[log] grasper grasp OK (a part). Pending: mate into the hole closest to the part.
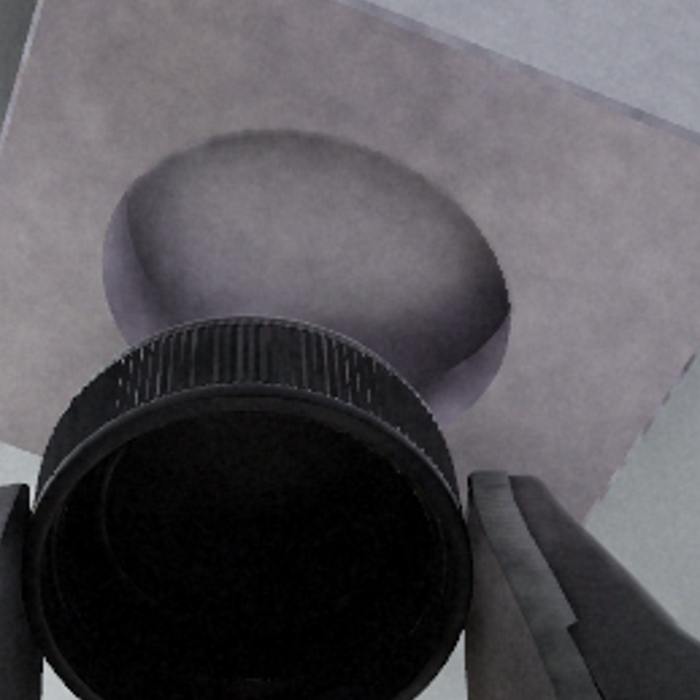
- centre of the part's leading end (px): (247,484)
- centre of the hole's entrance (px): (302,301)
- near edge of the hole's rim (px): (353,142)
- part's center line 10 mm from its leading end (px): (247,566)
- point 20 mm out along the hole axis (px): (245,481)
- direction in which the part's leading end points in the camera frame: [-0.01, -0.52, 0.85]
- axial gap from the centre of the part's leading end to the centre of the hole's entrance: 1.87 cm
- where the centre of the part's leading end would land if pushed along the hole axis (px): (300,316)

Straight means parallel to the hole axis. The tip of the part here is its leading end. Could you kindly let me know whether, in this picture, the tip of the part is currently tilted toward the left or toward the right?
The tip is tilted toward the left.

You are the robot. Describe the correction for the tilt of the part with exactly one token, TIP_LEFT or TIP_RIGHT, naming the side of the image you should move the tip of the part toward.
TIP_RIGHT

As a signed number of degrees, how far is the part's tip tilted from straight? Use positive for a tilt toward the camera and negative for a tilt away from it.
-15°

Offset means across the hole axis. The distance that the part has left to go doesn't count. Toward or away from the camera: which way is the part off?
Away from the camera

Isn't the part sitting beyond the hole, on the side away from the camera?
Yes
